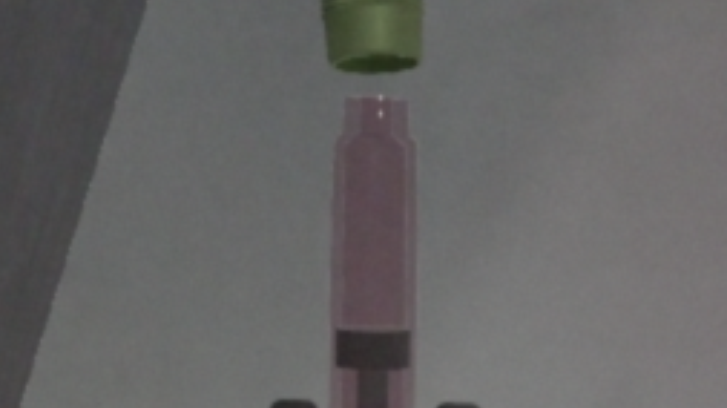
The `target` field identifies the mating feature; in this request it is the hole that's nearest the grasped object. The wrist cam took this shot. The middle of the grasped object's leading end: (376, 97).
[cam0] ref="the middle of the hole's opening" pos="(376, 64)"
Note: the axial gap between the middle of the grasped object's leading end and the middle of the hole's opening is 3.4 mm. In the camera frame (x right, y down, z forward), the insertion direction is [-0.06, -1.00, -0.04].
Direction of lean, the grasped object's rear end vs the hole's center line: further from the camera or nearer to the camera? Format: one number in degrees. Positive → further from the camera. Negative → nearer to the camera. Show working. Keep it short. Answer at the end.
If it were straight, the grasped object would be seen about 79° from end-on
It's seen about 87° from end-on
Its rear end leans 87 - 79 = 8° further from the camera, so its leading end points nearer to the camera
Answer: +8
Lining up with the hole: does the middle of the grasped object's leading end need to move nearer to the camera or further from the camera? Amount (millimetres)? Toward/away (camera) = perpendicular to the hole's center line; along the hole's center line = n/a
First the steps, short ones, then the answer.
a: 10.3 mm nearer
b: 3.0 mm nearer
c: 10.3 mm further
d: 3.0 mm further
Leading end at (376, 97), hole at (376, 64)
Gap along the axis ≈ 3.4 mm
Pushed straight in, it lands at (374, 56)
Its miss has a component of 7.7 px nearer to the camera
Scale that way ≈ 2.55 px/mm
Offset = 7.7 / 2.55 = 3.0 mm
Answer: d
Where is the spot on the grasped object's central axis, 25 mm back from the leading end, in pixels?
(372, 388)
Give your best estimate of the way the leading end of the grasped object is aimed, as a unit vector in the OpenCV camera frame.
[0.03, -0.98, -0.17]
